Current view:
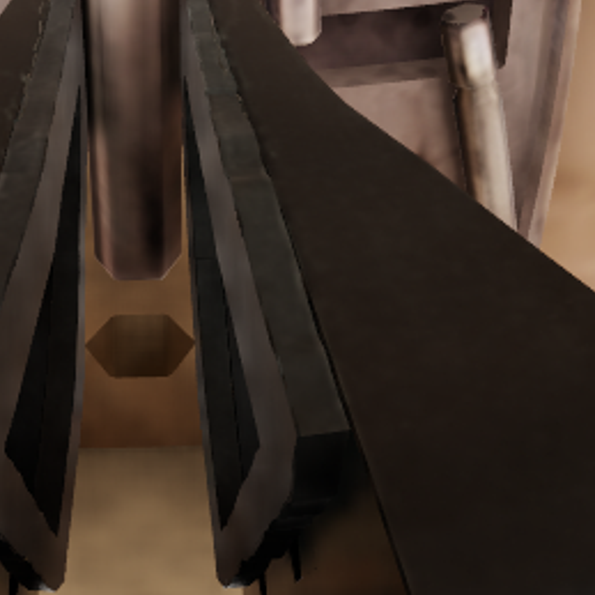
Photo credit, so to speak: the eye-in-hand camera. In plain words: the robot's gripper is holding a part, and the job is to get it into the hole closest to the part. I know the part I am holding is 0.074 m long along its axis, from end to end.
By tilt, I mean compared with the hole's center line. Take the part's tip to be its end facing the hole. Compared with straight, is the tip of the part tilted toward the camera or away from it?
The tip is tilted 4° away from the camera.
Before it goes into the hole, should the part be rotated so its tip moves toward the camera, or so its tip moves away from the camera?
It should be rotated so its tip moves toward the camera.
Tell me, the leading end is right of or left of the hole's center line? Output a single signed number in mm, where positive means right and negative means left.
0.1
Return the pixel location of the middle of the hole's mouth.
(140, 344)
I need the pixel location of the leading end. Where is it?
(138, 260)
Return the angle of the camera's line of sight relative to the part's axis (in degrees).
48°
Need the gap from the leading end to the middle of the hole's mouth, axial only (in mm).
16.3 mm
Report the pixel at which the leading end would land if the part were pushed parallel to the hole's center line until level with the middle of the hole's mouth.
(140, 346)
